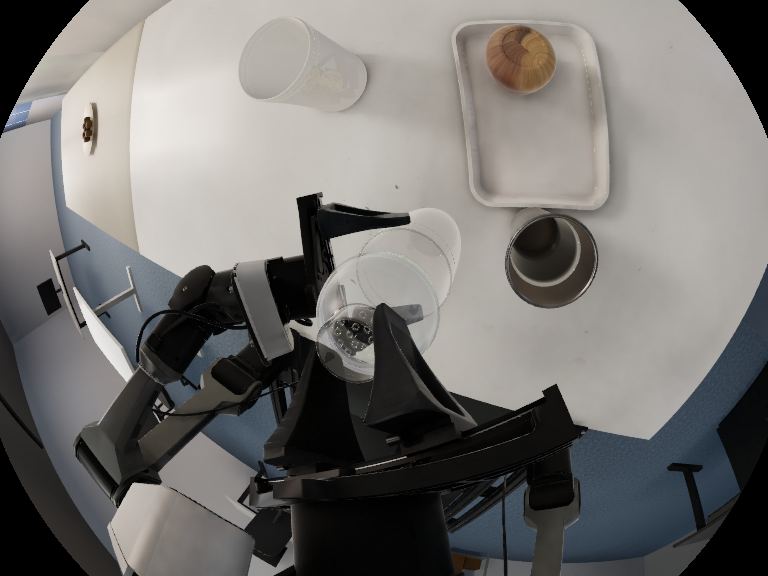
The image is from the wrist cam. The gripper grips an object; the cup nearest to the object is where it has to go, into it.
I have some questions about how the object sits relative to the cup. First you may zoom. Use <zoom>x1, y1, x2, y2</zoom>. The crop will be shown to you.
<zoom>290, 120, 550, 380</zoom>
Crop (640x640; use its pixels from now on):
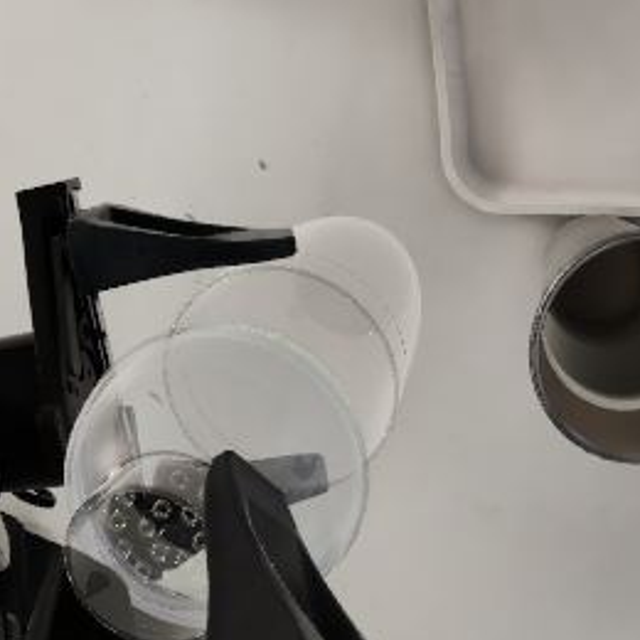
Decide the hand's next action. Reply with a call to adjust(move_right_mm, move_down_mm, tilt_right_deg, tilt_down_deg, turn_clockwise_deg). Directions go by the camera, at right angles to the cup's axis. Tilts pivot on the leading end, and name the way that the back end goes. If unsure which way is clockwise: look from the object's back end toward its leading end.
adjust(3.2, -7.7, -5, 10, 0)
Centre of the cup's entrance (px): [276, 386]
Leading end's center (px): [232, 454]
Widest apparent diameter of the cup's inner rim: 236 px
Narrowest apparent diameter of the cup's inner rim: 207 px
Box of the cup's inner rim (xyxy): [167, 270, 394, 488]
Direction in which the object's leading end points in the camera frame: [0.24, -0.27, 0.93]
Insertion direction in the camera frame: [0.33, -0.42, 0.85]
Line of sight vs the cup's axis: 28°
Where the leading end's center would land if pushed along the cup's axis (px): [266, 404]
